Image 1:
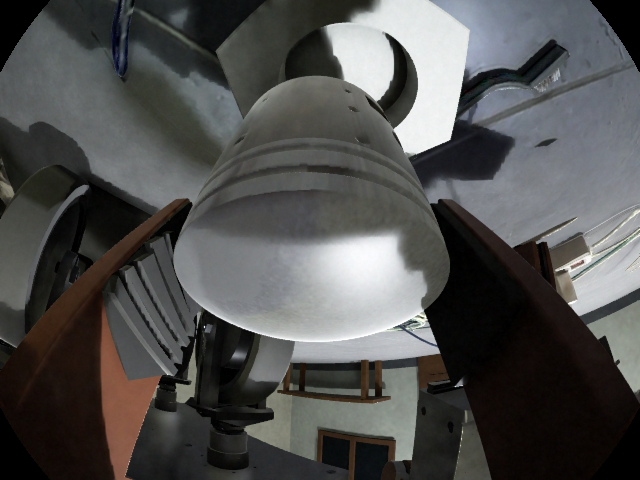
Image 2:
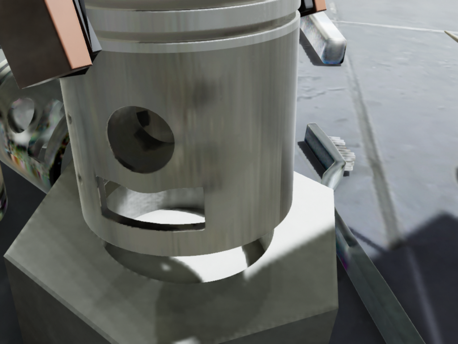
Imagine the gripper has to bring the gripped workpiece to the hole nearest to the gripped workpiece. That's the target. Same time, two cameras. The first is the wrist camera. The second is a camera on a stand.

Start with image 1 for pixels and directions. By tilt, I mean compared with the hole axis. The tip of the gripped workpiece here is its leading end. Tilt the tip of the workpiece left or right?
Right
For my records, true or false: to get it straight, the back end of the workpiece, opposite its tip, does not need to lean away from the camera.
False
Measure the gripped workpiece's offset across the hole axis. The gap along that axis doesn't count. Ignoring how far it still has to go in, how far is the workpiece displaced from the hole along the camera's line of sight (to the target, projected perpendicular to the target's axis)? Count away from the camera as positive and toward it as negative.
+13.9 mm
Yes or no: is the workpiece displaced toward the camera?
No
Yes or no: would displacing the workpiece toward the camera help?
Yes
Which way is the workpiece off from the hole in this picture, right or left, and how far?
Left, 13.0 mm
